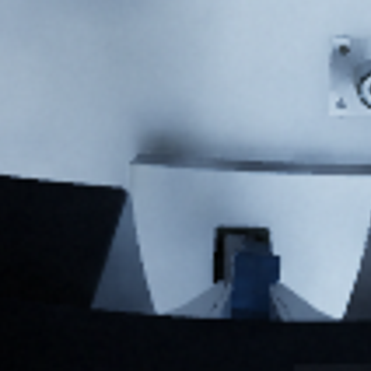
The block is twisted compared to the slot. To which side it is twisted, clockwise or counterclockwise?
Clockwise
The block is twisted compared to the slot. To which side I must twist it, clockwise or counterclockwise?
Counterclockwise
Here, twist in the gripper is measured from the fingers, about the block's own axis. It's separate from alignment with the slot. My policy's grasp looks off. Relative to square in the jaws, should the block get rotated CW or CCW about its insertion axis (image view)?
CCW
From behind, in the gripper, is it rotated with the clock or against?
with
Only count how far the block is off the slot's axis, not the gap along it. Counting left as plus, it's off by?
-2.4 mm
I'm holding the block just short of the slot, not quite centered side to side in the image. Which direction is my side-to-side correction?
Leftward.
